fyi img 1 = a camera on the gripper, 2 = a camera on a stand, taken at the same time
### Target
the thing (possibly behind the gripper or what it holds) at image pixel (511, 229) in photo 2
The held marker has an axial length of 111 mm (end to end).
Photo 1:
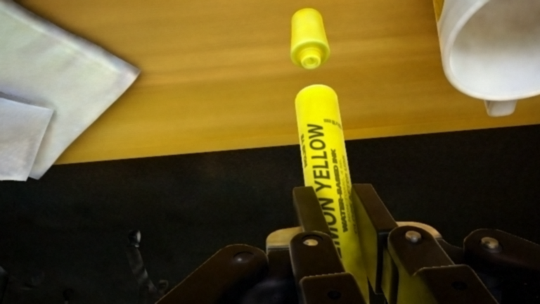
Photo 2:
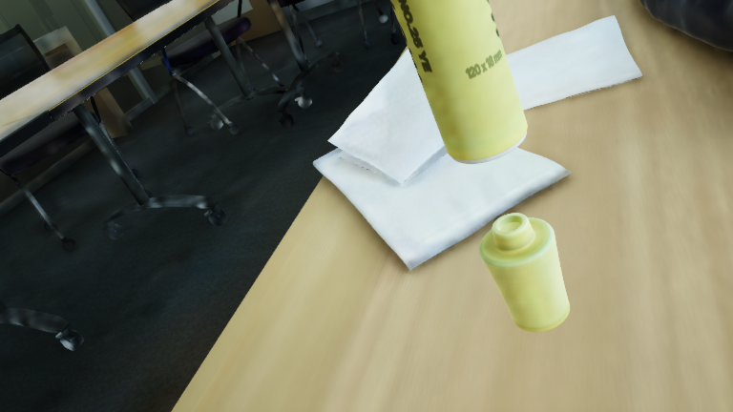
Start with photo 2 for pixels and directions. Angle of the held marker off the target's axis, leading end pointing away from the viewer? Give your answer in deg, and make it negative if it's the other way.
+2
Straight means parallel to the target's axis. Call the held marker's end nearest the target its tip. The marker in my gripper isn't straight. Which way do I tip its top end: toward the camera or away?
Away from the camera.
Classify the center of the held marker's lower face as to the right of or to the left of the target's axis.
right
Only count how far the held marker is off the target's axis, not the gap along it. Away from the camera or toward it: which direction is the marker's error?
Toward the camera.
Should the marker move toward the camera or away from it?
away
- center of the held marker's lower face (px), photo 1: [315, 97]
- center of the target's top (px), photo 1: [310, 60]
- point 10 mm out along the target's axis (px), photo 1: [312, 75]
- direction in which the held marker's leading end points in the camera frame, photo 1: [-0.05, -0.81, 0.58]
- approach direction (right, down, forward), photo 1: [-0.02, -0.82, 0.58]
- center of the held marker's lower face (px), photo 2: [488, 142]
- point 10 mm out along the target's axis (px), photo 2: [499, 196]
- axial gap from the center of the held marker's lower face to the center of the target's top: 24.8 mm
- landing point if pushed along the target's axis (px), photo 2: [518, 229]
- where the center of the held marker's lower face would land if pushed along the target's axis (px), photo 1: [311, 57]
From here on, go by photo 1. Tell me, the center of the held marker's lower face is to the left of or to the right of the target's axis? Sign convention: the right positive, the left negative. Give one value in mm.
+0.5
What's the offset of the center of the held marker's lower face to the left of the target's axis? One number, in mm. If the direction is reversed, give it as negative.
-0.5
